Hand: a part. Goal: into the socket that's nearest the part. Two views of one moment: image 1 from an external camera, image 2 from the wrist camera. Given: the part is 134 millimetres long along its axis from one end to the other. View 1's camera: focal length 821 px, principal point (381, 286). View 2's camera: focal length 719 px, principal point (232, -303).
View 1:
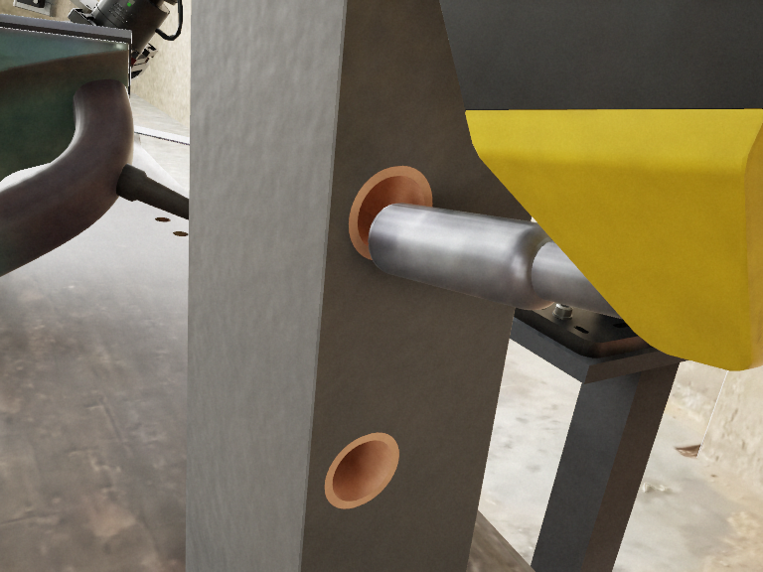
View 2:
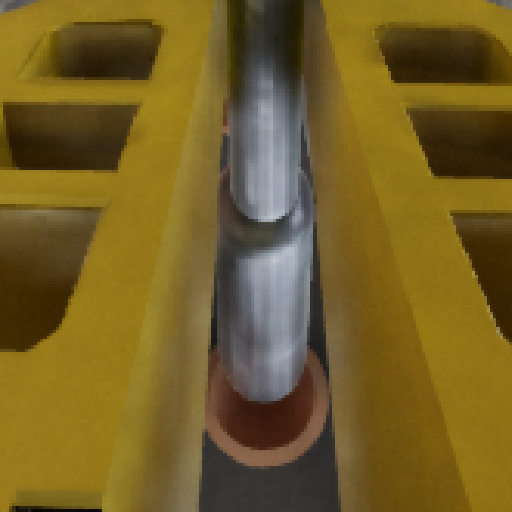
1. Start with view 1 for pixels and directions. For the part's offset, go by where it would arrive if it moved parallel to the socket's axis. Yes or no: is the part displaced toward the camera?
No

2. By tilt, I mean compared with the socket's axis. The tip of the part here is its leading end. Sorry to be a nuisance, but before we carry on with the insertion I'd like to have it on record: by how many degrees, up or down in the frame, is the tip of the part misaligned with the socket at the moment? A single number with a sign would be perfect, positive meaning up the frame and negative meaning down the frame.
-11.9°

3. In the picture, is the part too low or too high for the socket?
It's too low in the picture.

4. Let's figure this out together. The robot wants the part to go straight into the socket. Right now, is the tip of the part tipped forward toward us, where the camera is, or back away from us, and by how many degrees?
Back away from us, 4.5 degrees.
